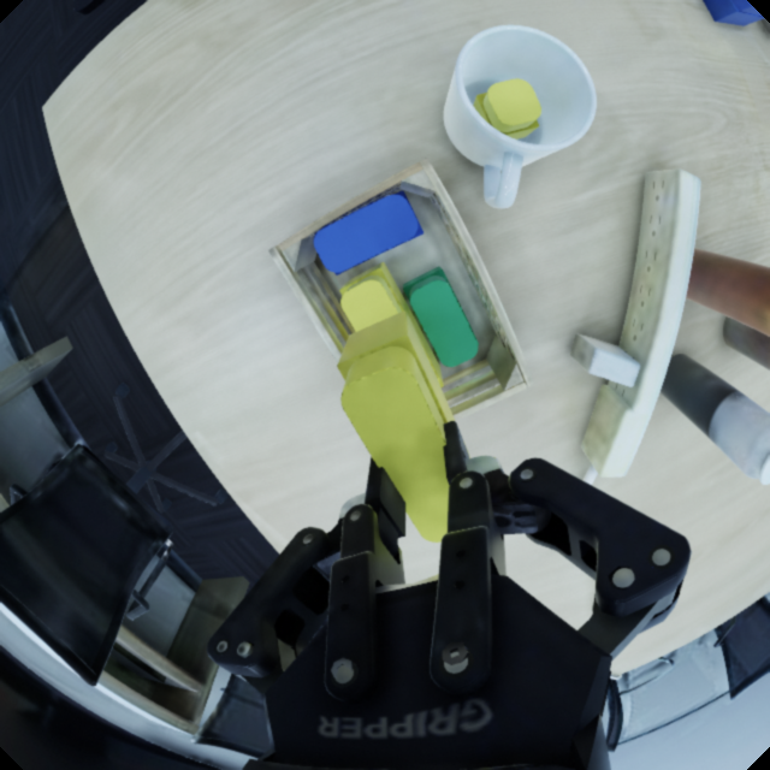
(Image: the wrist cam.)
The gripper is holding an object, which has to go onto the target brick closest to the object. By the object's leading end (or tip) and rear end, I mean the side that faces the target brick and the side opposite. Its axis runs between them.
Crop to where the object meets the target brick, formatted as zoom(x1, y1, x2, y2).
zoom(310, 250, 630, 570)
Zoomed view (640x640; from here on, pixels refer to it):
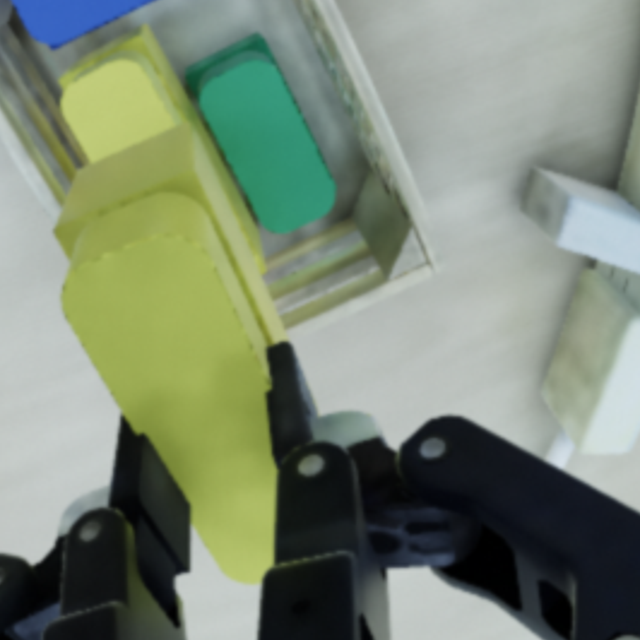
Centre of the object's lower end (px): [209, 301]
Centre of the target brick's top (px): [269, 149]
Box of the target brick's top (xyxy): [199, 61, 333, 232]
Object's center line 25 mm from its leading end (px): [212, 352]
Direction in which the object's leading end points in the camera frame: [0.04, -0.44, 0.90]
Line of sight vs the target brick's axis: 17°
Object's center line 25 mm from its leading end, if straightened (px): [210, 350]
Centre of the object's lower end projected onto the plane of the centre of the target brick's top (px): [206, 219]
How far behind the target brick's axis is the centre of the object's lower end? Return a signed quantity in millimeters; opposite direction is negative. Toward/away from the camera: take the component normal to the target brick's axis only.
20.8
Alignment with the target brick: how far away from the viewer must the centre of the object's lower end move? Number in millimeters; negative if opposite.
-20.8
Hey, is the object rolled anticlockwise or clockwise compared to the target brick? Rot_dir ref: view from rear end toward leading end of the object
Clockwise
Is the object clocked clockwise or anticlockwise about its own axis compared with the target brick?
Clockwise
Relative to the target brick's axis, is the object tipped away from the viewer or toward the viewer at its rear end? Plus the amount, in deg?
1° away
